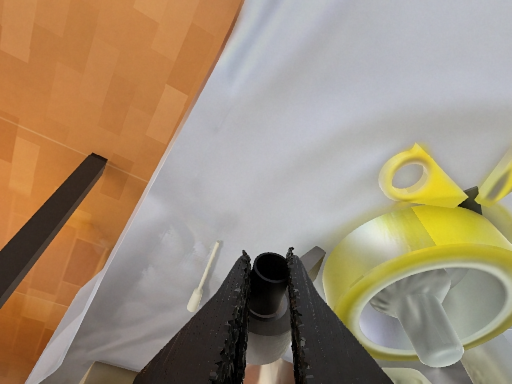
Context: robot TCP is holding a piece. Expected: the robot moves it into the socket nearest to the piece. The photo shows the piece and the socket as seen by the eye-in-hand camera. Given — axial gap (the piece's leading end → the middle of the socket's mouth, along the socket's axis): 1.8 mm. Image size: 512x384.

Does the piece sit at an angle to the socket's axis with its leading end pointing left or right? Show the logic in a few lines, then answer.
Leading end at (262, 300)
20 mm back along its center line: (270, 274)
If it were straight, that would be at (269, 273)
The difference has a component of 1.4 px right
At about 2.16 px/mm, that's 1.4 / 2.16 = 0.6 mm
Its back end leans asin(0.6 / 20) = 2° that way, so its leading end points left
Answer: Left

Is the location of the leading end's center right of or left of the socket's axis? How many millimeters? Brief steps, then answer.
Leading end at (262, 300), socket at (264, 300)
Gap along the axis ≈ 1.8 mm
Pushed straight in, it lands at (262, 302)
Its miss has a component of 1.6 px left
Scale that way ≈ 1.98 px/mm
Offset = 1.6 / 1.98 = 0.8 mm
Answer: 0.8 mm left

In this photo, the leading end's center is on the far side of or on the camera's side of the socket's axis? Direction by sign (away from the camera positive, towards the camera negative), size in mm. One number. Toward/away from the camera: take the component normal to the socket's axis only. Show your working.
Leading end at (262, 300), socket at (264, 300)
Gap along the axis ≈ 1.8 mm
Pushed straight in, it lands at (262, 302)
Its miss has a component of 3.0 px towards the camera
Scale that way ≈ 1.66 px/mm
Offset = 3.0 / 1.66 = 1.8 mm
Answer: -1.8

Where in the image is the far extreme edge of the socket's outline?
(268, 285)

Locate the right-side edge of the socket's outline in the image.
(283, 305)

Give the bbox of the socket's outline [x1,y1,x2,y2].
[244, 284, 283, 317]

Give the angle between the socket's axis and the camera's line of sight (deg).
37

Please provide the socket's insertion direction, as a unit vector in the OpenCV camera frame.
[-0.15, 0.82, 0.56]
